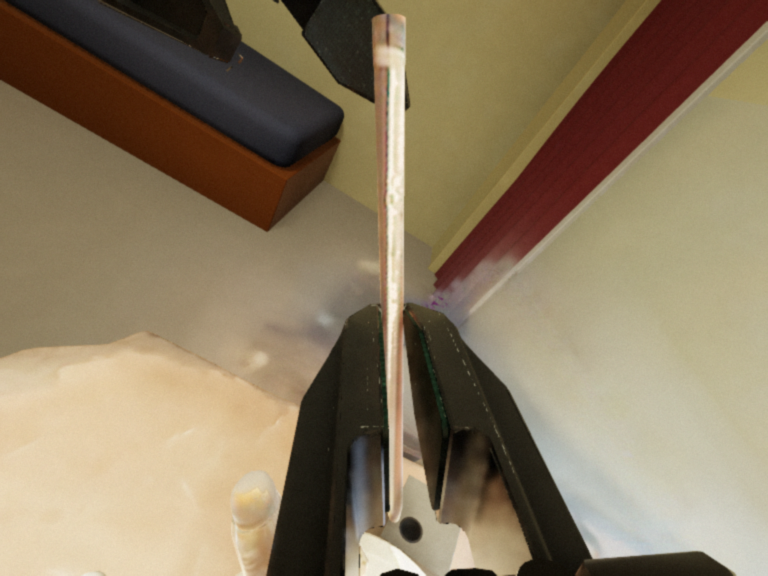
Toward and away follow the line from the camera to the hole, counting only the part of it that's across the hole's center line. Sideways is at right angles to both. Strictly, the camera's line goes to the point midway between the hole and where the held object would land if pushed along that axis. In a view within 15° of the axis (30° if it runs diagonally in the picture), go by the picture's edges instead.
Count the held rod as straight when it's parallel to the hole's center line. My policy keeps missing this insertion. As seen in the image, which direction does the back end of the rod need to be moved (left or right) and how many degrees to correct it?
Right, 11 degrees
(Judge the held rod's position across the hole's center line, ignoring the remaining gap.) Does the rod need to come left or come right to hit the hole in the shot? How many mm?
Right, 8.2 mm
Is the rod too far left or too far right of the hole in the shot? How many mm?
Left, 8.2 mm
